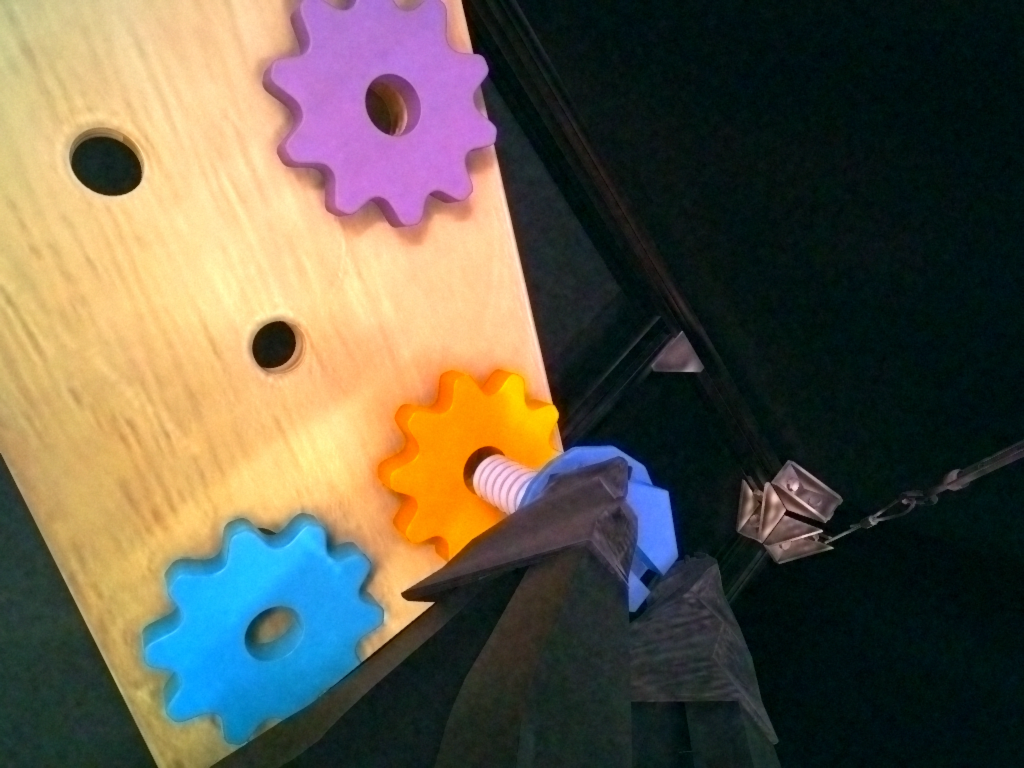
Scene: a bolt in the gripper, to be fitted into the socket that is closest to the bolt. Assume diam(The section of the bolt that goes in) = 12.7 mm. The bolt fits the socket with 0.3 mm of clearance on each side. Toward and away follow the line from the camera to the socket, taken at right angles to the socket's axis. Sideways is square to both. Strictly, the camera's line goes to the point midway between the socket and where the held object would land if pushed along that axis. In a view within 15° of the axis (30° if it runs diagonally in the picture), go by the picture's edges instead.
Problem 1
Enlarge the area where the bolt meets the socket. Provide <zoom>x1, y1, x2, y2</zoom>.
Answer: <zoom>450, 410, 570, 530</zoom>
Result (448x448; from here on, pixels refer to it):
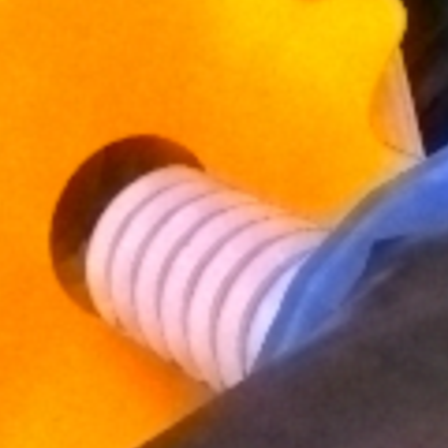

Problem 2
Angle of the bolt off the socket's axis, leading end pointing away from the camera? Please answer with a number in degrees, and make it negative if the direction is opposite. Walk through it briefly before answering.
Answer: If it were straight, the bolt would be seen about 33° from end-on
It's seen about 28° from end-on
Its back end leans 33 - 28 = 5° closer to the camera, so its leading end points farther from the camera
Answer: 5

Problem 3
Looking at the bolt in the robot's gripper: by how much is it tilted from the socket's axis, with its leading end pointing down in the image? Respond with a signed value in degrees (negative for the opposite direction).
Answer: 0
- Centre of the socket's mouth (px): (135,228)
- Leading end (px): (157,240)
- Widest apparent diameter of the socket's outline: 191 px
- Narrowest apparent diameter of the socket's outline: 158 px
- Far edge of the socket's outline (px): (205,265)
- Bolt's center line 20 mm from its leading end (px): (289,309)
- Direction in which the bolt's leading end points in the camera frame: [-0.44, -0.10, 0.89]
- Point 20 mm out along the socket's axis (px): (283,307)
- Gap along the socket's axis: 3.6 mm
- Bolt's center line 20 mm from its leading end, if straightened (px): (310,322)
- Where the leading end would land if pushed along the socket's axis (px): (133,226)
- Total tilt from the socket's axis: 5°
